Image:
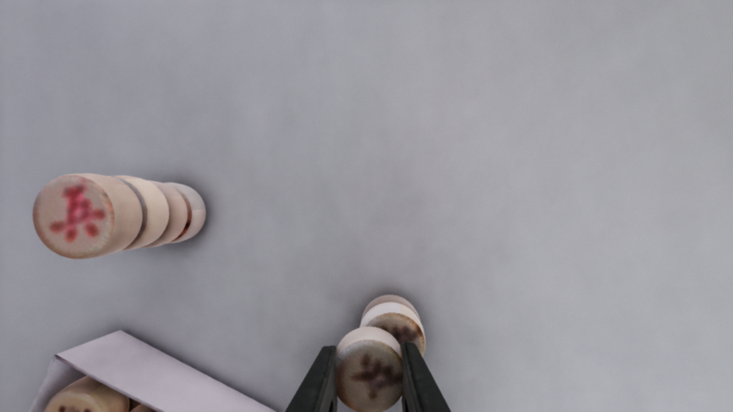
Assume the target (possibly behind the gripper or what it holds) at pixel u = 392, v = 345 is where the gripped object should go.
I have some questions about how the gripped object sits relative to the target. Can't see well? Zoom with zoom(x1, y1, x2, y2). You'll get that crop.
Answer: zoom(320, 242, 490, 412)
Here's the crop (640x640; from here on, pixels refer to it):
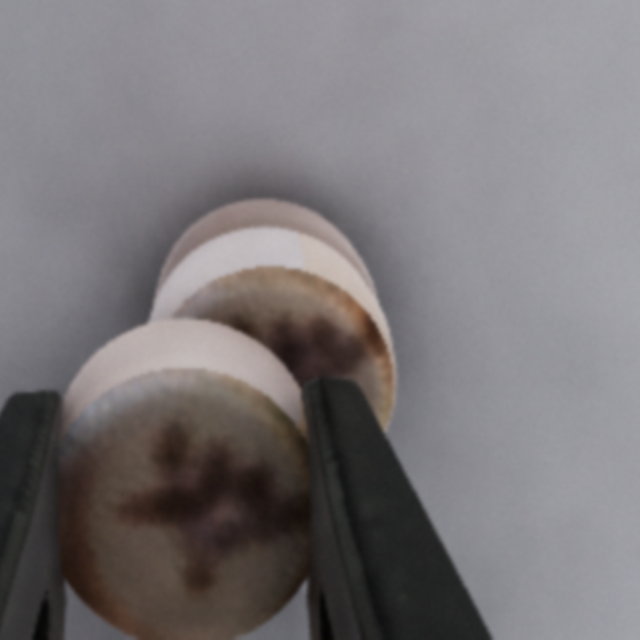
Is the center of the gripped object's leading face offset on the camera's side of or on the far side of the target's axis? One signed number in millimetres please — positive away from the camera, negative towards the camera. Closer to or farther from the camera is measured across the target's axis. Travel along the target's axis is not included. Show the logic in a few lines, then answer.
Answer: Leading end at (185, 442), target at (271, 389)
Gap along the axis ≈ 1.7 mm
Pushed straight on, it lands at (185, 431)
Its miss has a component of 36.3 px away from the camera
Scale that way ≈ 9.53 px/mm
Offset = 36.3 / 9.53 = 3.8 mm
Answer: +3.8
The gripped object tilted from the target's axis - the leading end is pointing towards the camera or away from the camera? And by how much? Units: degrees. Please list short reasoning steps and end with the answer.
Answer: Leading end at (185, 442)
10 mm back along its center line: (184, 512)
If it were straight, that would be at (184, 518)
The difference has a component of 5.8 px towards the camera
At about 10.84 px/mm, that's 5.8 / 10.84 = 0.5 mm
Its tail end leans asin(0.5 / 10) = 3° that way, so its leading end points away from the camera
Answer: 3° away
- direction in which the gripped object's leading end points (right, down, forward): [0.02, 0.01, 1.00]
